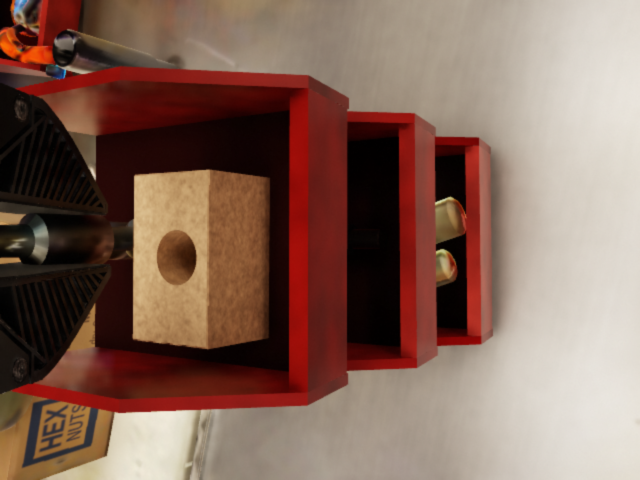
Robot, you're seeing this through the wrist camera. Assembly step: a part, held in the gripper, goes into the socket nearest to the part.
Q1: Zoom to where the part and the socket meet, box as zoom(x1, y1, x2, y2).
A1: zoom(0, 70, 280, 350)
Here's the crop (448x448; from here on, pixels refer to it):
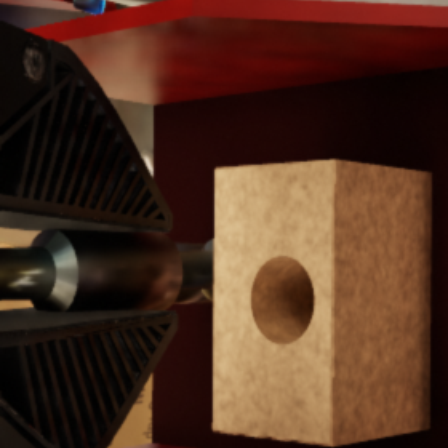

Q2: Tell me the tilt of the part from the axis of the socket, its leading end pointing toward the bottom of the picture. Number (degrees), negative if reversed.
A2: -1

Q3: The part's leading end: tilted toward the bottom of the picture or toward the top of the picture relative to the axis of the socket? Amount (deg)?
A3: Up, 1 degree

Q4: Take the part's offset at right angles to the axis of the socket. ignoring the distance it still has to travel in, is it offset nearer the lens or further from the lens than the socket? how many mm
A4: further from the lens, 2.6 mm

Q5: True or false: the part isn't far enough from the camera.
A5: False
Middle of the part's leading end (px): (155, 271)
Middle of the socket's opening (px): (281, 300)
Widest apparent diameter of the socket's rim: 89 px
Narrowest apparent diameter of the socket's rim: 63 px
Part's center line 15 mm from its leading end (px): (85, 272)
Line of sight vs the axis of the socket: 45 degrees
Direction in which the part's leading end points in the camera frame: [0.54, -0.01, 0.84]
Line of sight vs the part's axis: 51 degrees
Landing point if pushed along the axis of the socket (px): (272, 273)
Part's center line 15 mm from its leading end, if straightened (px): (84, 271)
